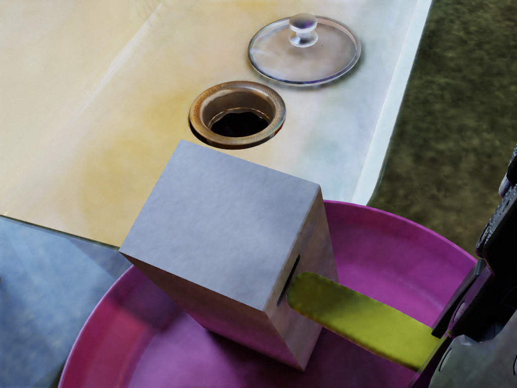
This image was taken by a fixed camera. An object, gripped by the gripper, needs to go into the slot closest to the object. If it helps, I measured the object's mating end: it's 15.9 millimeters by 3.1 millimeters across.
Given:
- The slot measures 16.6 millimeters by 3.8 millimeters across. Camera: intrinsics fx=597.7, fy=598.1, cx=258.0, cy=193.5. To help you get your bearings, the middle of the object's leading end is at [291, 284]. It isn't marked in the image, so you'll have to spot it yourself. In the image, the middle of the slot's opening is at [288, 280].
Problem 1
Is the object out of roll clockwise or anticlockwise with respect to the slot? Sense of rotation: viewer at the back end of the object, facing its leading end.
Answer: Clockwise
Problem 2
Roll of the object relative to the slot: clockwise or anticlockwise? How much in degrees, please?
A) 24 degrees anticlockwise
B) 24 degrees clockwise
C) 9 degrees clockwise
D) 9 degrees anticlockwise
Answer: B
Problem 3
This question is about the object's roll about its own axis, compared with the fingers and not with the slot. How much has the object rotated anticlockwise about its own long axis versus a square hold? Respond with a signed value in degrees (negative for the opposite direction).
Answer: 1
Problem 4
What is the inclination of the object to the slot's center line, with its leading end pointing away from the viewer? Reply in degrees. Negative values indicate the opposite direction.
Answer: -5
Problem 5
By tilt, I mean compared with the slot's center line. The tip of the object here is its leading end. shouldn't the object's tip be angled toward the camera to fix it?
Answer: no
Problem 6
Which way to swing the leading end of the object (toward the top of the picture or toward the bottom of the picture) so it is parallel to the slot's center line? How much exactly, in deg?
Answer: Down, 5 degrees
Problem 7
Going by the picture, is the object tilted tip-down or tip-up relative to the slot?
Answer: tip-up
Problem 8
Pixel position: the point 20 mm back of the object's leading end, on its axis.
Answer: [354, 316]
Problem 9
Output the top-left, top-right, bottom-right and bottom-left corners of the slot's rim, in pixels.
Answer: [299, 252], [300, 257], [278, 308], [276, 304]
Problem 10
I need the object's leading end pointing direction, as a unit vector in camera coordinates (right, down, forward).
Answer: [-0.88, -0.40, 0.26]
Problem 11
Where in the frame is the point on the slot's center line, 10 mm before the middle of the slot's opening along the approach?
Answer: [320, 292]
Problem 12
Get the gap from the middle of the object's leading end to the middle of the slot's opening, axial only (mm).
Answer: 1 mm
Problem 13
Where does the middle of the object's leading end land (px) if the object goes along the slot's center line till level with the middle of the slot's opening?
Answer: [288, 283]
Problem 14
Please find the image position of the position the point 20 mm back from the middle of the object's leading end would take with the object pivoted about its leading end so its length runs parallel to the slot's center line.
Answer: [356, 310]
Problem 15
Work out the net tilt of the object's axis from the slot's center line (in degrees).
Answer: 7 degrees
